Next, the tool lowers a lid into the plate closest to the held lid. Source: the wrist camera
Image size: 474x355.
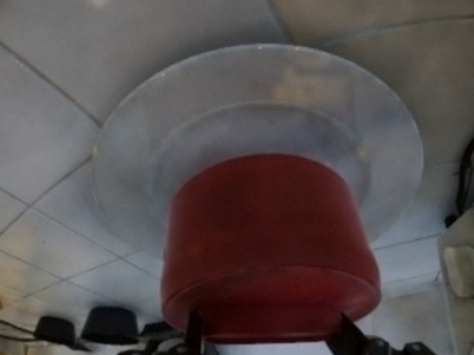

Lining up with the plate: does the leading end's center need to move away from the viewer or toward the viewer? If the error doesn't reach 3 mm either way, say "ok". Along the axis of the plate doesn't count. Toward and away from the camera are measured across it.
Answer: Toward
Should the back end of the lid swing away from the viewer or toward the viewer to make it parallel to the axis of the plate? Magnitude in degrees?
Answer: 1 degree away
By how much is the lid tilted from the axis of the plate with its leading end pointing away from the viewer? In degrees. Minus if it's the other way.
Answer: 1
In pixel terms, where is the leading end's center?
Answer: (262, 223)
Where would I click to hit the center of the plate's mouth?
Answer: (261, 206)
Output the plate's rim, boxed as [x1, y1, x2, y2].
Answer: [97, 58, 417, 273]
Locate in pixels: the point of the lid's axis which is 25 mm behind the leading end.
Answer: (265, 258)
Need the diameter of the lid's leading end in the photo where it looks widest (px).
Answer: 187
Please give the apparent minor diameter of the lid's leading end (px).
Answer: 113
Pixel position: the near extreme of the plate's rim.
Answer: (240, 53)
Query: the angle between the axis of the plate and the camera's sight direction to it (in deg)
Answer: 52
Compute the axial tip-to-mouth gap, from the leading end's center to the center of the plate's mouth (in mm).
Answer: 9.6
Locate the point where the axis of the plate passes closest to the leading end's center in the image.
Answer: (262, 218)
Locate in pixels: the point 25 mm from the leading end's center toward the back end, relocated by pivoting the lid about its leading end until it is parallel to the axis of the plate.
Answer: (265, 259)
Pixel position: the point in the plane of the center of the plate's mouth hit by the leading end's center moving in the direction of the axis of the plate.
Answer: (261, 211)
